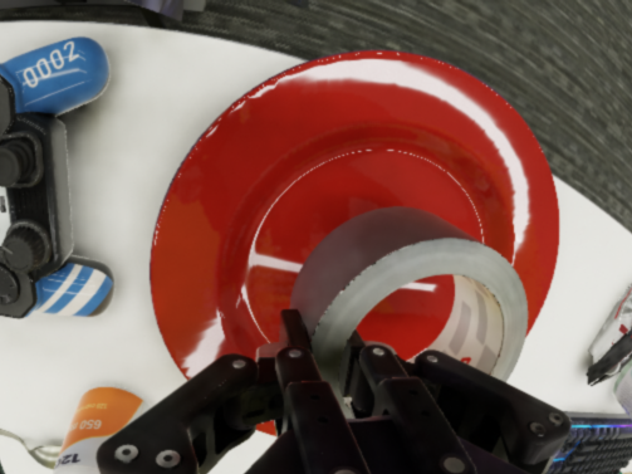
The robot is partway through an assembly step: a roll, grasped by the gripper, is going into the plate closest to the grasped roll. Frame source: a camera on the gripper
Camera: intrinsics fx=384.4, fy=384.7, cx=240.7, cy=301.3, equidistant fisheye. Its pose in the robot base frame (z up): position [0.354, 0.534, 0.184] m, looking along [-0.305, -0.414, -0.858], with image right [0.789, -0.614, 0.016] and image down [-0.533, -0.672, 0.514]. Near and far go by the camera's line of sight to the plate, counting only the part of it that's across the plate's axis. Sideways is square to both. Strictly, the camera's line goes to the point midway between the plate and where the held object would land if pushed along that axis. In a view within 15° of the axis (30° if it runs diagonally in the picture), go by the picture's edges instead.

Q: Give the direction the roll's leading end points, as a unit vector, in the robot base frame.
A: [-0.05, -0.07, -1.00]

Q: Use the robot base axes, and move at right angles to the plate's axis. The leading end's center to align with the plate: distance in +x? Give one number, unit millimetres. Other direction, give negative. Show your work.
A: Move right ≈ -0.8 mm, along [1.00, 0.01, 0.00]
Move away from the camera ≈ 10.6 mm, along [0.01, -1.00, 0.00]
x: -0.8 × 1.0 + 10.6 × 0.01 = -0.7 mm
Answer: -0.7

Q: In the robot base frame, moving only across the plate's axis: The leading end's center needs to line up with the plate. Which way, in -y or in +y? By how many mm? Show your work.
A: Move right ≈ -0.8 mm, along [1.00, 0.01, 0.00]
Move away from the camera ≈ 10.6 mm, along [0.01, -1.00, 0.00]
y: -0.8 × 0.01 + 10.6 × -1.0 = -10.6 mm
Answer: -y, 10.6 mm

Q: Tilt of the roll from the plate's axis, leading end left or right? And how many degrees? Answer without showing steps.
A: Left, 3°

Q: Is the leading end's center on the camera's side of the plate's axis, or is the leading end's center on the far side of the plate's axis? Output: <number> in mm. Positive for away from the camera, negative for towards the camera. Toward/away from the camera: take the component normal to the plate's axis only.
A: -10.6

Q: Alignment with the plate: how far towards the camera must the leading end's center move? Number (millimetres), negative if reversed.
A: -10.6

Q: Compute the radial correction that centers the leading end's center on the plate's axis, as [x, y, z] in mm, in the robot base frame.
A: [-0.7, -10.6, 0.0]

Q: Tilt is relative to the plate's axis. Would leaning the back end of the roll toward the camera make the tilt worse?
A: Yes

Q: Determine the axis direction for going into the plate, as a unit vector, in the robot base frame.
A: [0.00, 0.00, -1.00]
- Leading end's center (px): (390, 307)
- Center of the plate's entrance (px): (382, 298)
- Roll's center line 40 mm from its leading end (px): (422, 350)
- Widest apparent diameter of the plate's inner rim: 408 px
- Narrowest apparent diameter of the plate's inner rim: 357 px
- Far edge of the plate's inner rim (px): (446, 407)
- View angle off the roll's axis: 35°
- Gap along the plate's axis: 23.7 mm
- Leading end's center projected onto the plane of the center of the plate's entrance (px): (375, 284)
